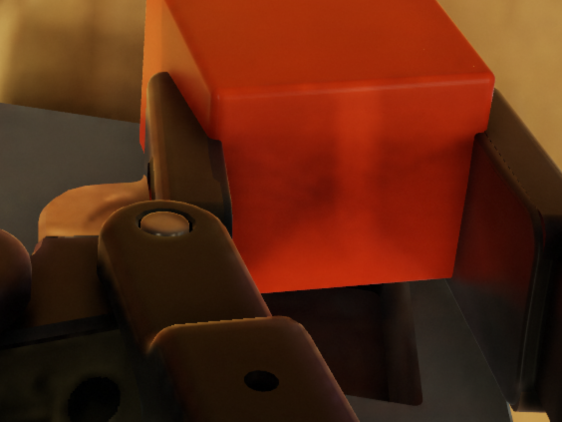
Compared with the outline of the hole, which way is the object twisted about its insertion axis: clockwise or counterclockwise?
It's twisted counterclockwise.
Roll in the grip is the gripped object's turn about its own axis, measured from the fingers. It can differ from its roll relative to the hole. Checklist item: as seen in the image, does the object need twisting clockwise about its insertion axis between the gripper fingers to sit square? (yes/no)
Yes
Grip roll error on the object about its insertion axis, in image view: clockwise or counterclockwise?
counterclockwise
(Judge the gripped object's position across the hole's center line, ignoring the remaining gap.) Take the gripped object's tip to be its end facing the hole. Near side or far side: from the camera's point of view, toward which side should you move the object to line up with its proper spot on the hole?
Near side
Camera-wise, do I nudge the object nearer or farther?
nearer
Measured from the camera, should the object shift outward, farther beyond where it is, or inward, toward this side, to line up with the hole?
Inward
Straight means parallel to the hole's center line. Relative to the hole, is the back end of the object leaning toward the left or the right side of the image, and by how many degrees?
Toward the left side, 5 degrees
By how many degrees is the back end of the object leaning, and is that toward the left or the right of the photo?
5°, toward the left.
